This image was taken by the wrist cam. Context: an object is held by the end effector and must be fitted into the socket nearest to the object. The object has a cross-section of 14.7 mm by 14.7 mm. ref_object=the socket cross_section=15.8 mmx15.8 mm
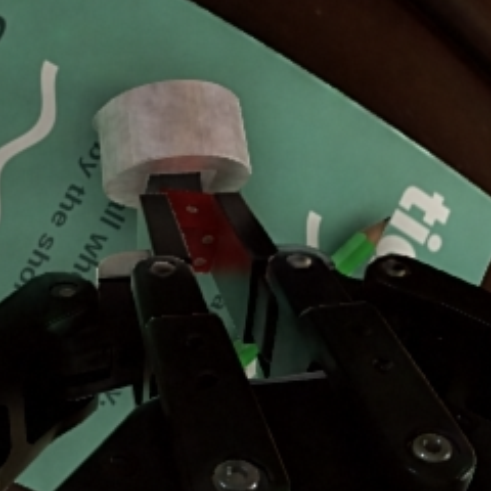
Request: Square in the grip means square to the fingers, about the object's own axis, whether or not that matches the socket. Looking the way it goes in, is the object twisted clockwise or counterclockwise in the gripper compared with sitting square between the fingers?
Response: It's twisted clockwise in the gripper.

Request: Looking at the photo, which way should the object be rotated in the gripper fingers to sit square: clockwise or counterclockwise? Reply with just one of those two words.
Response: counterclockwise

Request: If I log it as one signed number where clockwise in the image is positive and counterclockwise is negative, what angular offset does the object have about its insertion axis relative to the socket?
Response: 10.5°

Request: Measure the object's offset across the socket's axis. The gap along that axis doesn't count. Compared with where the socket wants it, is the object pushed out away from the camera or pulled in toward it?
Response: Pushed out

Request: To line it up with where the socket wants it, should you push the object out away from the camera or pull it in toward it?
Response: Pull in

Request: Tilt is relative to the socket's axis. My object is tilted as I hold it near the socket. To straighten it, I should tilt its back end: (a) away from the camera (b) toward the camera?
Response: a

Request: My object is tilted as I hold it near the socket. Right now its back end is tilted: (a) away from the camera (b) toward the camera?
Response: b

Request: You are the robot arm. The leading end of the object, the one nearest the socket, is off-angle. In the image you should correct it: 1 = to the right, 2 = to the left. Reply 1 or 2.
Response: 1

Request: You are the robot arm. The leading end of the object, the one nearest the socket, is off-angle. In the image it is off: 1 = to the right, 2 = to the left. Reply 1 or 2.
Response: 2
